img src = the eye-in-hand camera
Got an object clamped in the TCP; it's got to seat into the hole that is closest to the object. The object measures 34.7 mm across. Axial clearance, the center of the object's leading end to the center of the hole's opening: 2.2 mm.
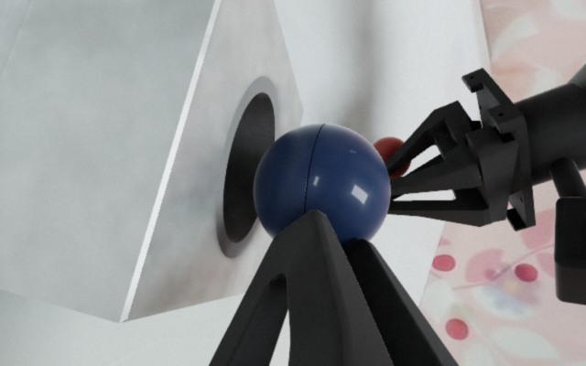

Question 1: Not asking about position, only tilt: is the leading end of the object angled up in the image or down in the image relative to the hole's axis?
Down

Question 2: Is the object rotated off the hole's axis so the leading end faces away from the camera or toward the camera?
Away

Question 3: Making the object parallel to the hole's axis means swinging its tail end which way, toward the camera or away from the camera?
Away
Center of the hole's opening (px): (253, 168)
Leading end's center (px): (257, 184)
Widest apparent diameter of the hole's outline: 153 px
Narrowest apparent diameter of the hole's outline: 44 px
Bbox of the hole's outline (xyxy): [223, 92, 274, 243]
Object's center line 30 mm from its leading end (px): (370, 197)
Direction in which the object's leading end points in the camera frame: [-0.96, -0.10, 0.26]
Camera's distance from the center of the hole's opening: 10.6 cm
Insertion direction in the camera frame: [-0.97, -0.19, 0.17]
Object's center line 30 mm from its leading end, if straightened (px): (369, 206)
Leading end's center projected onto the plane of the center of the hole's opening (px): (250, 182)
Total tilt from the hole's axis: 7 degrees
